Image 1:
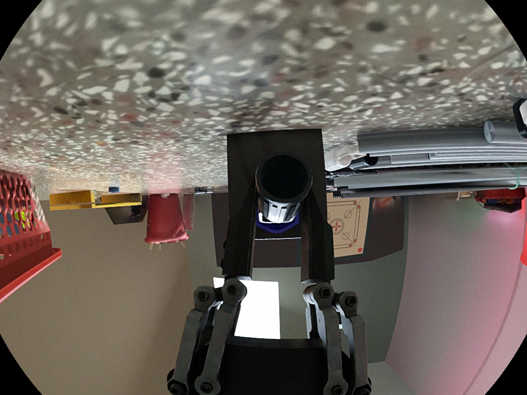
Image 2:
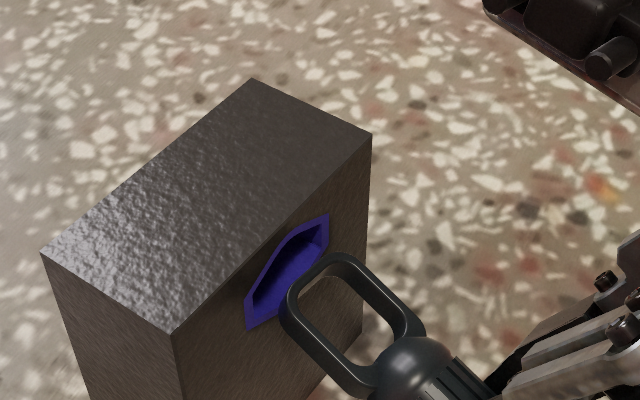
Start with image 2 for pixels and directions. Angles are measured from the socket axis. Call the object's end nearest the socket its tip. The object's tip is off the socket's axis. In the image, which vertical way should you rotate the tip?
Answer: Down

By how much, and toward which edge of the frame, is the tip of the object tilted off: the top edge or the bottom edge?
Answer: 15° toward the top edge

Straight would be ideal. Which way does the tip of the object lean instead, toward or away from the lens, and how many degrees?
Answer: Toward the lens, 14°

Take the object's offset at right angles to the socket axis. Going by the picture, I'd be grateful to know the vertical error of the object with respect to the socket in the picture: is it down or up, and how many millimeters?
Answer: Up, 0.6 mm

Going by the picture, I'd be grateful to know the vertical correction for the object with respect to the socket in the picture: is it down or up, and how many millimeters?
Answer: Down, 0.6 mm

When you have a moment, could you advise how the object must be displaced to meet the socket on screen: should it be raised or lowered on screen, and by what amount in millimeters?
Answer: Lowered, 0.6 mm
